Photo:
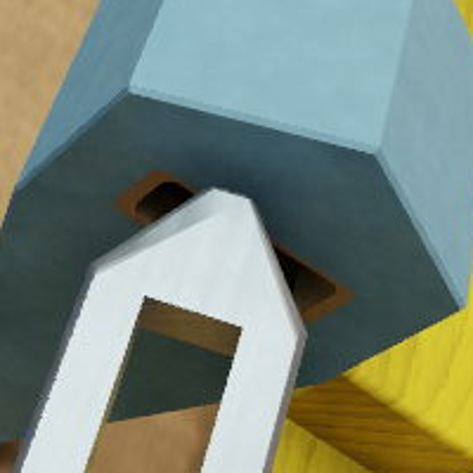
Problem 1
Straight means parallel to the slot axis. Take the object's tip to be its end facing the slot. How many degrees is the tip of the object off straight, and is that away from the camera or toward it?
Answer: 8°, toward the camera
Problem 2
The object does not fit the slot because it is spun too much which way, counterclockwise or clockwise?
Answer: counterclockwise
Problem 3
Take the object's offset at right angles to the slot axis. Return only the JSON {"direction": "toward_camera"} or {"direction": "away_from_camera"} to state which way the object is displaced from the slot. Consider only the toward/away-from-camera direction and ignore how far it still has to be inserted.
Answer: {"direction": "toward_camera"}
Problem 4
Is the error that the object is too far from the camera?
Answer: No
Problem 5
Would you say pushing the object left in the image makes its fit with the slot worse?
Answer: Yes
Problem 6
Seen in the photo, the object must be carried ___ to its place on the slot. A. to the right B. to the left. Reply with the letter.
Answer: A
